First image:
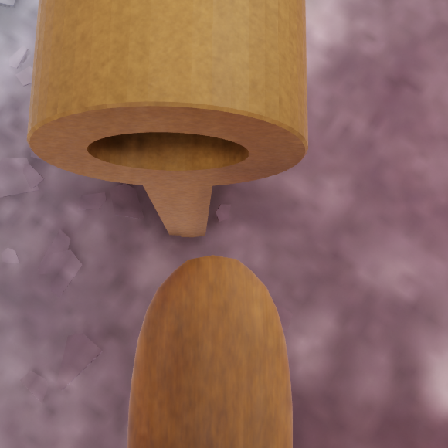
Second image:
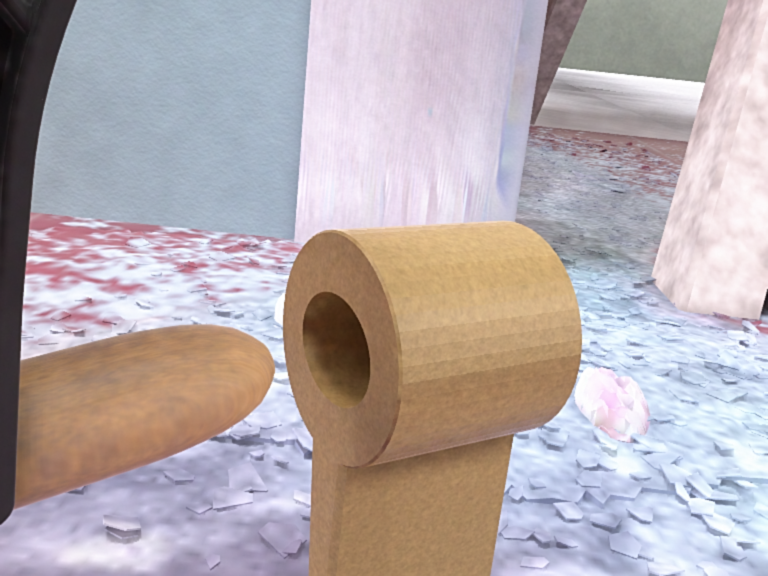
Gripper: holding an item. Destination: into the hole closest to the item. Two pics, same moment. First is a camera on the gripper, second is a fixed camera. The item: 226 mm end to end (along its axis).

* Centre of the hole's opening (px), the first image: (168, 152)
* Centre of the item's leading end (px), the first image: (213, 255)
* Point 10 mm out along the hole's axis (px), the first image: (166, 203)
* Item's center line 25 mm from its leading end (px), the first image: (211, 396)
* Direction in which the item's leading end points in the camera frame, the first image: [0.01, -0.99, 0.14]
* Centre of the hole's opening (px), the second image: (334, 349)
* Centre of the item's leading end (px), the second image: (268, 358)
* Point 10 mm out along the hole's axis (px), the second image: (294, 354)
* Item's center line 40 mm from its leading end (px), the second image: (67, 418)
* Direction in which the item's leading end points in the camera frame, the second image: [0.84, -0.23, 0.48]
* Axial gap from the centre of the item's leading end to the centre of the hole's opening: 20.5 mm
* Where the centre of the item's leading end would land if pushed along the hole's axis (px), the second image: (355, 346)
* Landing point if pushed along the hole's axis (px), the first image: (215, 147)
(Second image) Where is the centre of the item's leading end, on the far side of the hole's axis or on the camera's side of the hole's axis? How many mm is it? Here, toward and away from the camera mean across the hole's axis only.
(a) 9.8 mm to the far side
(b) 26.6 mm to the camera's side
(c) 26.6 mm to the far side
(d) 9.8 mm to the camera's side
d
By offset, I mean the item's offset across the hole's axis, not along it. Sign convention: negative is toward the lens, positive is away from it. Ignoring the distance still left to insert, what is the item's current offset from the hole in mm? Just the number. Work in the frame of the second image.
-9.8
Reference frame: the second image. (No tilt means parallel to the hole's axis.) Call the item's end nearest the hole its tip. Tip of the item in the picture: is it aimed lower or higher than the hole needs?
higher
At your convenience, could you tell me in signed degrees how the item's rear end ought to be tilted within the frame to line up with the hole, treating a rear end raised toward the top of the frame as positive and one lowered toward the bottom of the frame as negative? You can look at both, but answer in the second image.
+8°
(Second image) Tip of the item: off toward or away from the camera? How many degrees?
Toward, 3°
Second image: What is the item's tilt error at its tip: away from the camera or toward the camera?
The tip is off by 3° toward the camera.
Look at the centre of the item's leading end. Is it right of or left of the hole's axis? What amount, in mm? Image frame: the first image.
Right, 8.9 mm
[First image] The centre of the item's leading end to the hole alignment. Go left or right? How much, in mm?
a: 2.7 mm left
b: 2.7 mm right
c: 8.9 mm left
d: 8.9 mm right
c
